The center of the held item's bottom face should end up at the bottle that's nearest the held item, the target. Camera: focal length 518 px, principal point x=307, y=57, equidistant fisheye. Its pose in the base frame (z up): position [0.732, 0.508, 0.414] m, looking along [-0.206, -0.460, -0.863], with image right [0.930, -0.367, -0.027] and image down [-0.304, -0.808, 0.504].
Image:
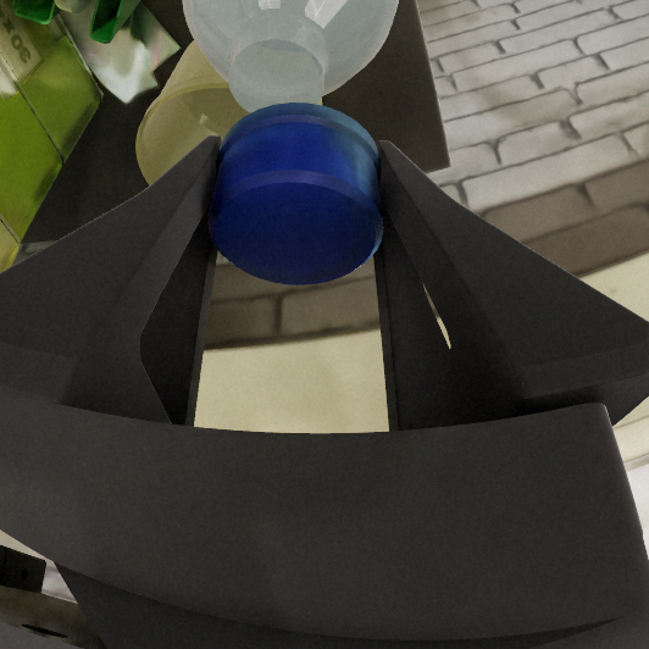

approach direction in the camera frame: [0.03, -0.50, 0.86]
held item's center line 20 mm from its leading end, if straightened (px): x=294, y=240
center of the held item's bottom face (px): x=298, y=169
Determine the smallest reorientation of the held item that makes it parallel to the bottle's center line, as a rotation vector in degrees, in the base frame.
[0, 0, 0]
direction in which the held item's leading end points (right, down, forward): [0.02, -0.50, 0.87]
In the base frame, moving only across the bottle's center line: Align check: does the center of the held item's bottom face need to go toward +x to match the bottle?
no
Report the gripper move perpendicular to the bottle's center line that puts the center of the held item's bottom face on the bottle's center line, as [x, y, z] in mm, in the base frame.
[-6.3, 3.8, 0.0]
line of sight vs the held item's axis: 42°
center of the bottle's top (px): x=276, y=82
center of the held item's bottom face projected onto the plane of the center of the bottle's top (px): x=303, y=86
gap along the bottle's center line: 32.5 mm
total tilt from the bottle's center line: 0°
